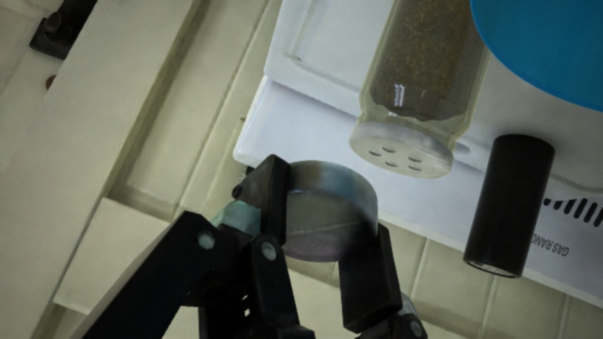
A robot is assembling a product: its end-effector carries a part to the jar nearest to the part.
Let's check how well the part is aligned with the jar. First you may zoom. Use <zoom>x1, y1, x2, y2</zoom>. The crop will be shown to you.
<zoom>170, 0, 490, 320</zoom>
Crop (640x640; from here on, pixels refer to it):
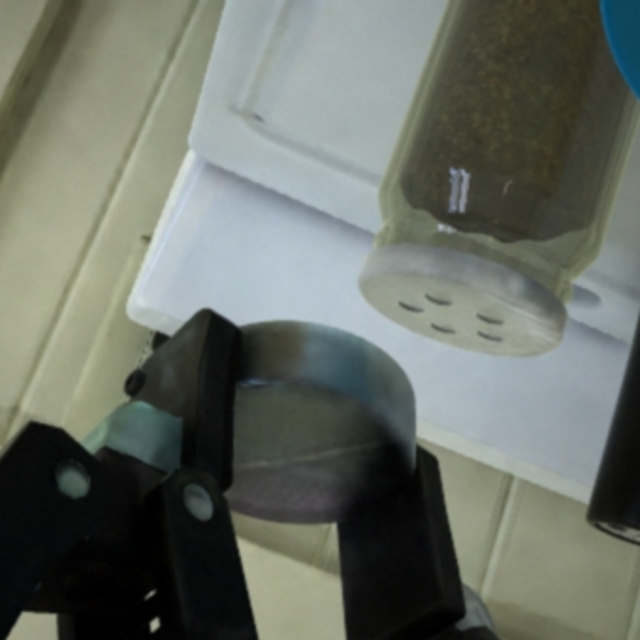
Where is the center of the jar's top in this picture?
(454, 318)
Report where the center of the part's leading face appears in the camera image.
(295, 399)
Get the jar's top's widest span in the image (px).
212 px
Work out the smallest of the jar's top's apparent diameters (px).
65 px
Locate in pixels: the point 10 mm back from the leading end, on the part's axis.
(290, 443)
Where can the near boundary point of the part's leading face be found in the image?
(300, 318)
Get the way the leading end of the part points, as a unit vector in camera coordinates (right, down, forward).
[0.11, -0.74, 0.66]
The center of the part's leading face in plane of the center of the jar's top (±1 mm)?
No
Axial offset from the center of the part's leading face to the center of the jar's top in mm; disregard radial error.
23.5 mm
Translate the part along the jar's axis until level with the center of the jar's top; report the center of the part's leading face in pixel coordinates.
(336, 287)
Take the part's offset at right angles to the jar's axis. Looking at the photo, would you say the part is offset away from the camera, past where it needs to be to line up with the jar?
Yes
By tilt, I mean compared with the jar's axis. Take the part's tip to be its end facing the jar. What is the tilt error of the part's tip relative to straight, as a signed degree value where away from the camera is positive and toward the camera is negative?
+28°
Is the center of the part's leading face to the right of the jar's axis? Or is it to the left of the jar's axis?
Left
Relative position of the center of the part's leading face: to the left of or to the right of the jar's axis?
Left
